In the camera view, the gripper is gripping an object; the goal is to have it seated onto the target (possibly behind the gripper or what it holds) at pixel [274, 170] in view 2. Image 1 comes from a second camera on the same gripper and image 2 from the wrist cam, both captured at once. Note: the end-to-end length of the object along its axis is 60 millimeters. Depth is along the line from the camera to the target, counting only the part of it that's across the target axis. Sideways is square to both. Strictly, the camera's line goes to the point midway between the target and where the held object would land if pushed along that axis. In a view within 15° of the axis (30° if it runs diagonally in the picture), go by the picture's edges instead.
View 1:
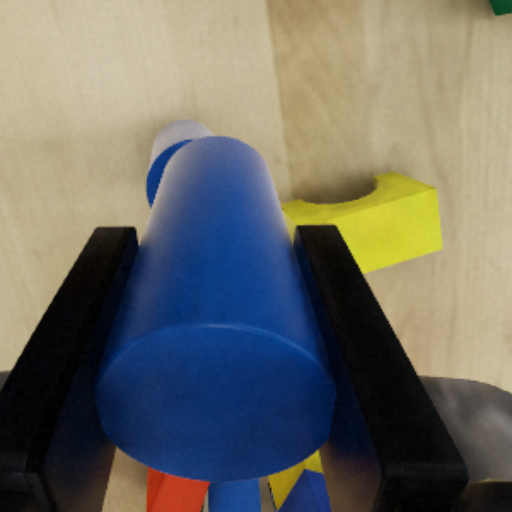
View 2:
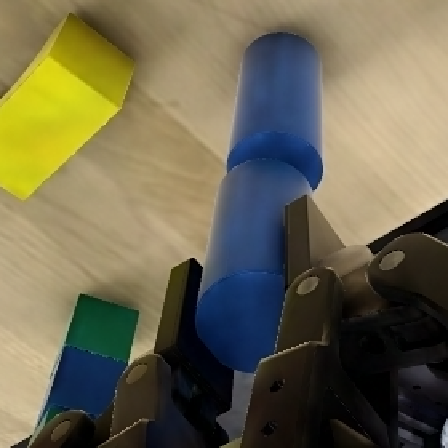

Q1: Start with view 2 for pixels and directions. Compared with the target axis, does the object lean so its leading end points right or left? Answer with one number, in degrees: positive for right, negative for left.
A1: -1
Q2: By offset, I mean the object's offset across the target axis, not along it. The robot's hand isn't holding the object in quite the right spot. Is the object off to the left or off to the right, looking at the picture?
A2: It's off to the left.
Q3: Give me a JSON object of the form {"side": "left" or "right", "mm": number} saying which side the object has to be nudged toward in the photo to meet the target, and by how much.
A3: {"side": "right", "mm": 2}
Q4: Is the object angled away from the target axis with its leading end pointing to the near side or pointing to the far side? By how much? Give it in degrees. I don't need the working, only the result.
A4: 14° to the far side
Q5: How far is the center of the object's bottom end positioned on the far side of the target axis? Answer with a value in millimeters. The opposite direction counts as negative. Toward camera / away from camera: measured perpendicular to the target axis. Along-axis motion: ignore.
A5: 5
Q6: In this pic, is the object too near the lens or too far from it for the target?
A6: Too far
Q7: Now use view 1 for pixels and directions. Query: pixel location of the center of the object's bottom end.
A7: [216, 186]
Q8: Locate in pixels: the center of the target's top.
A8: [196, 188]
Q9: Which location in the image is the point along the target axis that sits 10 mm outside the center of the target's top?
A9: [199, 199]
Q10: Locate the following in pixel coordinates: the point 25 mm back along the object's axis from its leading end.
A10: [216, 241]
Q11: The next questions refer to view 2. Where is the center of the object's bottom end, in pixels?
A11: [264, 202]
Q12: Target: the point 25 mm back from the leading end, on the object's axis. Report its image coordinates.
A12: [262, 246]
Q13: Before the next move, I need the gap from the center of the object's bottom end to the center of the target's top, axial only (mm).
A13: 9
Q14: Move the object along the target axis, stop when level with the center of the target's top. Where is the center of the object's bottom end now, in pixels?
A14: [266, 183]
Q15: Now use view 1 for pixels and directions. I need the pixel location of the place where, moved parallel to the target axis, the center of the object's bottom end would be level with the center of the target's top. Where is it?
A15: [212, 178]
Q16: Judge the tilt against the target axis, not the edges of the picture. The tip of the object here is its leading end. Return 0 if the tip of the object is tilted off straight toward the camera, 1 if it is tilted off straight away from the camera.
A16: 0
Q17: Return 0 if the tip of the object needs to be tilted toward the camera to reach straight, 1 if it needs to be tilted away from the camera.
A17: 1
